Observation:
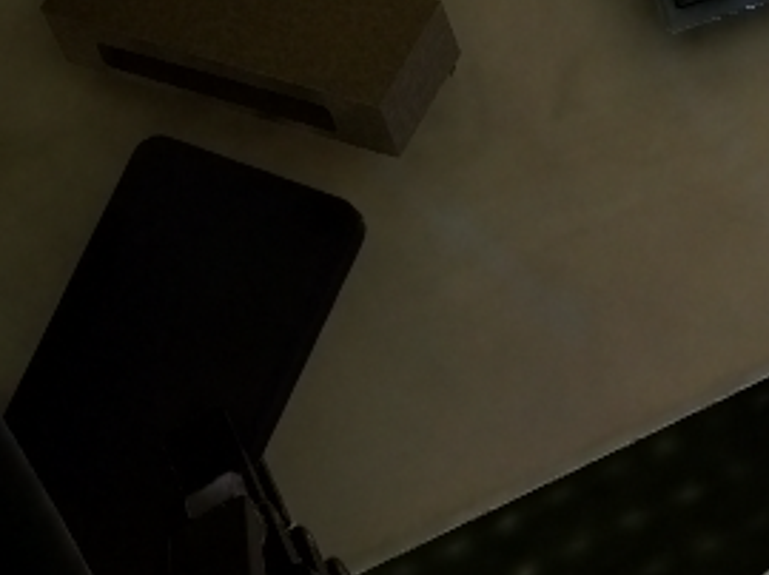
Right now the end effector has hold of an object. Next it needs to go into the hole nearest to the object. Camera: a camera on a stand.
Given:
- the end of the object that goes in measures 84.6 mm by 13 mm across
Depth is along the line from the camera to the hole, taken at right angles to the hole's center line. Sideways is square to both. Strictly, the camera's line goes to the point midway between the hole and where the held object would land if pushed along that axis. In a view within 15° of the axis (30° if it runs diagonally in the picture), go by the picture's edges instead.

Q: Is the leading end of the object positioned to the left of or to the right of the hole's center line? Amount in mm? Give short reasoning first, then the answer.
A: Leading end at (259, 170), hole at (215, 86)
Gap along the axis ≈ 18.0 mm
Pushed straight in, it lands at (285, 125)
Its miss has a component of 80.5 px to the right
Scale that way ≈ 3.21 px/mm
Offset = 80.5 / 3.21 = 25.1 mm
Answer: 25.1 mm right
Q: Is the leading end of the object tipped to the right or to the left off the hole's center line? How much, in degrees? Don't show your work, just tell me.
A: 5° left
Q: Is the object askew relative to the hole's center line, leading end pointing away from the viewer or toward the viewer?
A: Toward
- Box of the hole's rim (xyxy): [96, 45, 336, 128]
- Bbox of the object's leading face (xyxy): [157, 131, 362, 210]
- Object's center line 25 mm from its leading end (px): (224, 241)
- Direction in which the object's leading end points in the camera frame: [0.40, -0.89, 0.23]
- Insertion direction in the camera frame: [0.41, -0.77, 0.48]
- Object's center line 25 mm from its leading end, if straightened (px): (221, 233)
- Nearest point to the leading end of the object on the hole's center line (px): (188, 130)
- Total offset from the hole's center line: 25.1 mm
